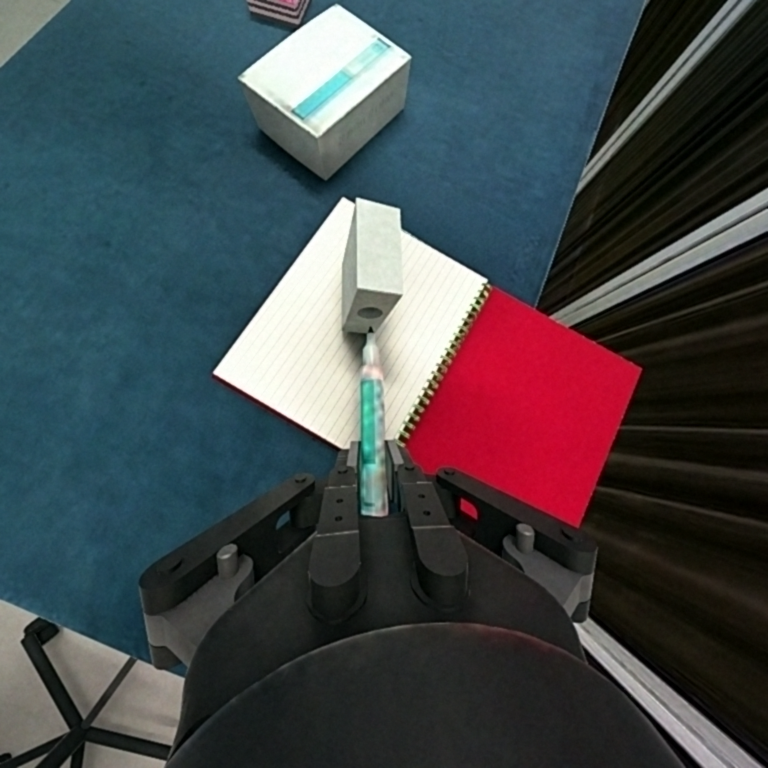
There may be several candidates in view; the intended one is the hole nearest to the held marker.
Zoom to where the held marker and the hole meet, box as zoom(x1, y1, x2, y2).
zoom(320, 260, 460, 400)
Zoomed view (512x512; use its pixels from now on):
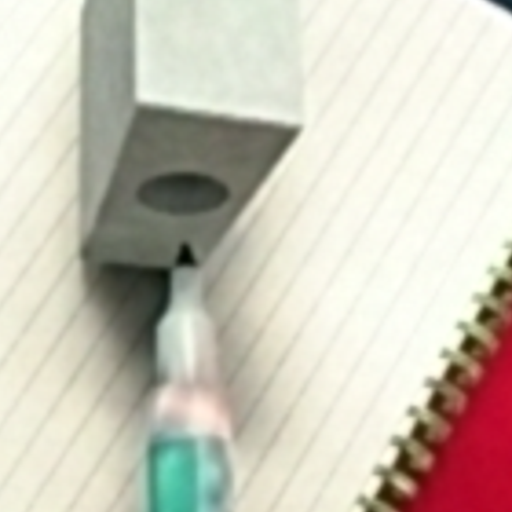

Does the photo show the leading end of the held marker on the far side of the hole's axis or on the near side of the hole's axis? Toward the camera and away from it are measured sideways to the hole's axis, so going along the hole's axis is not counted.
Far side

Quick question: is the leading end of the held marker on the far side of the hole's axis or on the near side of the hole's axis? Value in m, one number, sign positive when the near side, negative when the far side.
-0.0081
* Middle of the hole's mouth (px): (182, 194)
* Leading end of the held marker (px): (185, 244)
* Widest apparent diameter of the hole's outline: 93 px
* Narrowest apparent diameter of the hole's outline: 42 px
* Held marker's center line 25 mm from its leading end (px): (188, 360)
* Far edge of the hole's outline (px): (183, 215)
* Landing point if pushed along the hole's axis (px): (184, 212)
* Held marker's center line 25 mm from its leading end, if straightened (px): (187, 362)
